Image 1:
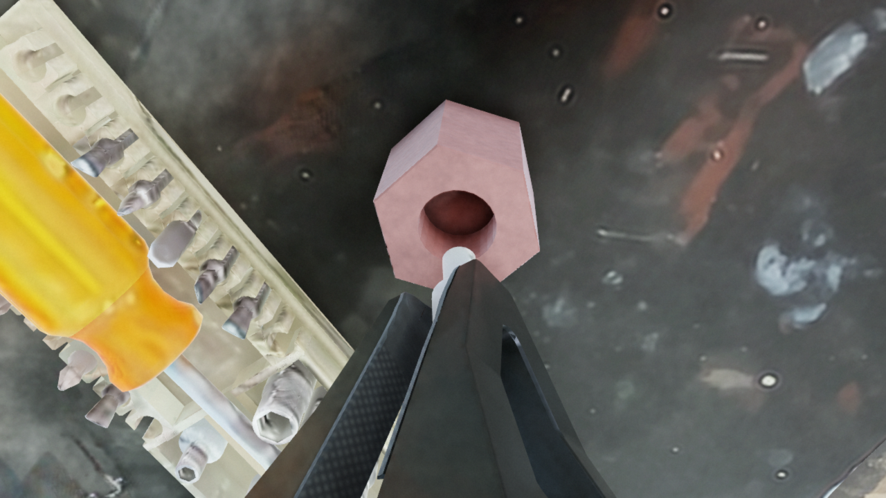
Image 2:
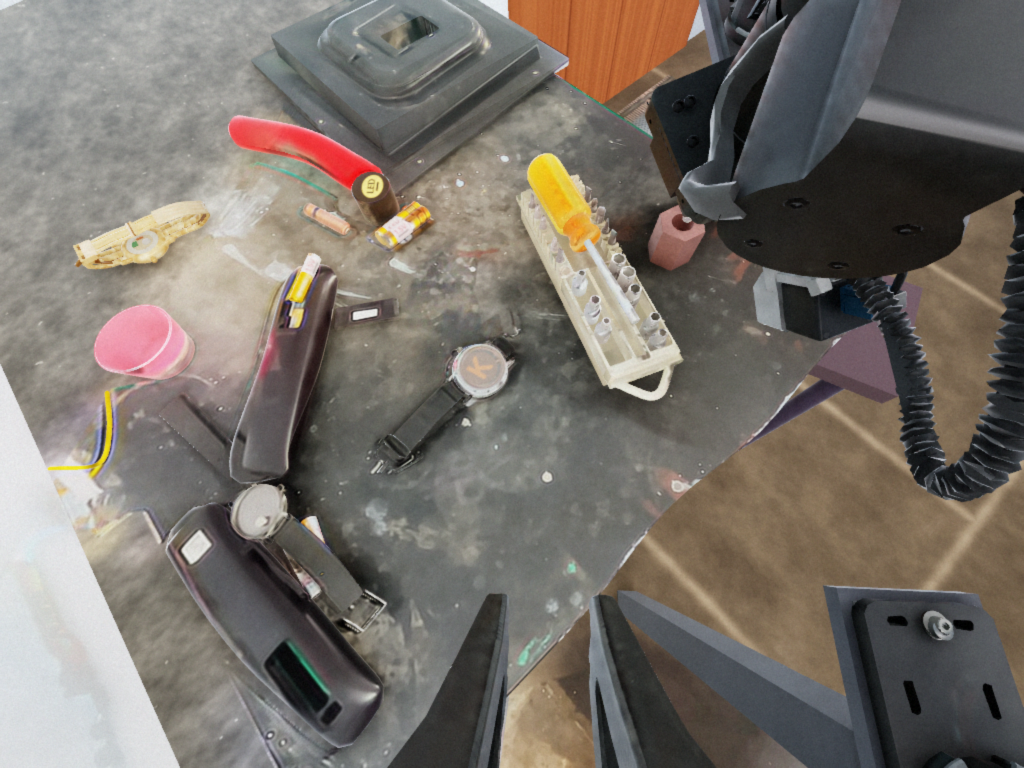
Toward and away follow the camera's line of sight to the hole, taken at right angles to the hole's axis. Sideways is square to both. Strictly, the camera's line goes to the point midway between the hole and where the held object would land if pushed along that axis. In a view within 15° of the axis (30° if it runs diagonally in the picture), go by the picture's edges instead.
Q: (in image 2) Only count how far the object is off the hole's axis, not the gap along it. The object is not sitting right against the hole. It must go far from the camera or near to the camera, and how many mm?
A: Far from the camera, by 3 mm.

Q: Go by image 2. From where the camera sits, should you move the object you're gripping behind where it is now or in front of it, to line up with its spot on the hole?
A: Behind

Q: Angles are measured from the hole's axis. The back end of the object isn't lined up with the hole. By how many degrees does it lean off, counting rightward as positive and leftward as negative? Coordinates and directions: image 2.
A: +8°

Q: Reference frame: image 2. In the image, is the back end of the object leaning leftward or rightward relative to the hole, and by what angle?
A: Rightward, 8°

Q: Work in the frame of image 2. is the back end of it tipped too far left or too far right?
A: right

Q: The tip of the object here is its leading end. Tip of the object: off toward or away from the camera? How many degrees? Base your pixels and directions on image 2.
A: Away, 15°

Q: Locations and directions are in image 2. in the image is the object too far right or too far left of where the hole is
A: too far right

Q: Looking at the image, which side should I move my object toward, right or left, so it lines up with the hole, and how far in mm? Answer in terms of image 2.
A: Left, 2 mm

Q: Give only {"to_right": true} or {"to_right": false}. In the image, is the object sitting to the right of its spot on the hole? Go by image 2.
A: {"to_right": true}
